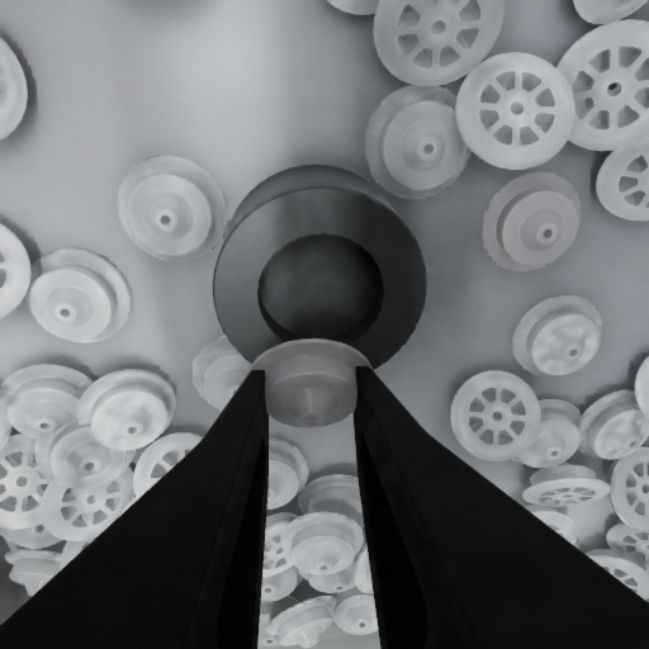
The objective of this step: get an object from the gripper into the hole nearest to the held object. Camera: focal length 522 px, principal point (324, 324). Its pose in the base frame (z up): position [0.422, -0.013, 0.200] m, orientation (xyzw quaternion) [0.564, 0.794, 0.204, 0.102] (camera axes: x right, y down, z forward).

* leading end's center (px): (310, 375)
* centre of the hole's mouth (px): (321, 295)
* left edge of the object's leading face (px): (247, 381)
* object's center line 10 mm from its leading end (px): (311, 413)
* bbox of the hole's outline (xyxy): [257, 233, 383, 350]
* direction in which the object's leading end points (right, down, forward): [-0.06, -0.74, 0.67]
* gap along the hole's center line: 10.8 mm
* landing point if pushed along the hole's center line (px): (308, 352)
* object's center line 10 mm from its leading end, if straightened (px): (312, 400)
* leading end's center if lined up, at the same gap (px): (324, 315)
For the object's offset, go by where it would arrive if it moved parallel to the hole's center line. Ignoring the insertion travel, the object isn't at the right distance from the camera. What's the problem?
It's too far from the camera.
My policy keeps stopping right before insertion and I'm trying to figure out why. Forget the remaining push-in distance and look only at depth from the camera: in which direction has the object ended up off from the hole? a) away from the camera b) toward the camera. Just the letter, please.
a
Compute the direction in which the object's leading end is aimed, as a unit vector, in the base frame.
[-0.35, -0.12, -0.93]
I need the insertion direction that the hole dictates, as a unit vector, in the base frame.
[0.00, 0.00, -1.00]
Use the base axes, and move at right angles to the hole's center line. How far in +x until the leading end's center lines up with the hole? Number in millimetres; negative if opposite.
-15.3
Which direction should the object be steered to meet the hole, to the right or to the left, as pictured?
It should be steered to the right.
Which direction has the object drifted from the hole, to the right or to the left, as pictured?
It has drifted to the left.
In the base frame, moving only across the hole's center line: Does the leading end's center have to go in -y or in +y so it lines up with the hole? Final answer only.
-y
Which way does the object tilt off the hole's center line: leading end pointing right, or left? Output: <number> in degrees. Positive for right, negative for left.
2
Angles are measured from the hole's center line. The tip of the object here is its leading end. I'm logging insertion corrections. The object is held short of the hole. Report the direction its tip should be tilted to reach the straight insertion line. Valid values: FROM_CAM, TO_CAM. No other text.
FROM_CAM
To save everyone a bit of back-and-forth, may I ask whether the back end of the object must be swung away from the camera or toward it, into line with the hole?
Toward
